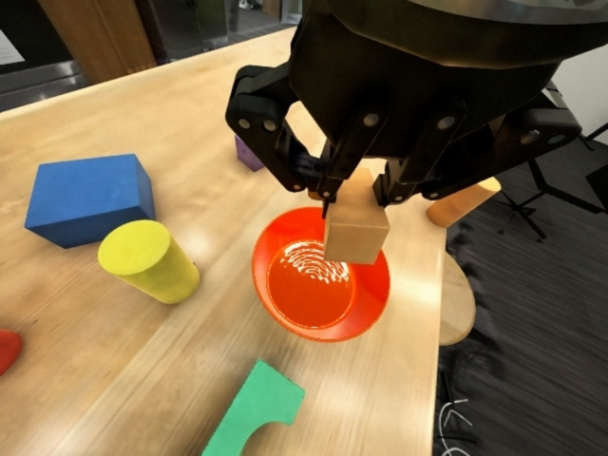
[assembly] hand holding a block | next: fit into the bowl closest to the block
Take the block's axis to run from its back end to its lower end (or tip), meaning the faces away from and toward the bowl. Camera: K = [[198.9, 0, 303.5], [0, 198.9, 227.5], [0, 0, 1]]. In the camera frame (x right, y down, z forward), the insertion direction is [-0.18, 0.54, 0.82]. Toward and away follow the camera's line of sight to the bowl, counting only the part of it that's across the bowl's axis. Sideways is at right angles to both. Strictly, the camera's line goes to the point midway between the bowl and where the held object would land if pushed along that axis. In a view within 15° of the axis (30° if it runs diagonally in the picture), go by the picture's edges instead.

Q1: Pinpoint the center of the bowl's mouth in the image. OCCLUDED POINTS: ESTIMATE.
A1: [324, 261]
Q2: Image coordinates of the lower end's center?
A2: [344, 228]
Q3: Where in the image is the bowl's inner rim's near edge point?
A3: [284, 323]
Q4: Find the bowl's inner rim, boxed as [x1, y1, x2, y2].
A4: [254, 208, 388, 339]
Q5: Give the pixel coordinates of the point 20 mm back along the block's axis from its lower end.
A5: [348, 210]
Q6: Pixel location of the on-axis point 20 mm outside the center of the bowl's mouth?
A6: [331, 251]
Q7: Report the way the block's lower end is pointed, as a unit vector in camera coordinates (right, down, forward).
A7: [-0.03, 0.71, 0.70]
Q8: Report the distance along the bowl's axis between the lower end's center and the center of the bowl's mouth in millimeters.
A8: 13.5 mm
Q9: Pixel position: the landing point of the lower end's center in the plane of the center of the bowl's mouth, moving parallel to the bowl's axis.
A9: [339, 235]
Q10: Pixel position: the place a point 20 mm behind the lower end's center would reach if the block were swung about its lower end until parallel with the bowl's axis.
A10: [352, 214]
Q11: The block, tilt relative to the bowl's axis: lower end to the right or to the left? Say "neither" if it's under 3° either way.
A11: right
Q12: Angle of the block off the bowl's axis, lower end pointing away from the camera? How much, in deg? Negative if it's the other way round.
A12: -6
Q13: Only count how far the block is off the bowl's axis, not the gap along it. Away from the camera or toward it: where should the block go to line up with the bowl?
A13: Toward it
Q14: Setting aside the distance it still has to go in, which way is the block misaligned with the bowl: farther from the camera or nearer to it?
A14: Farther
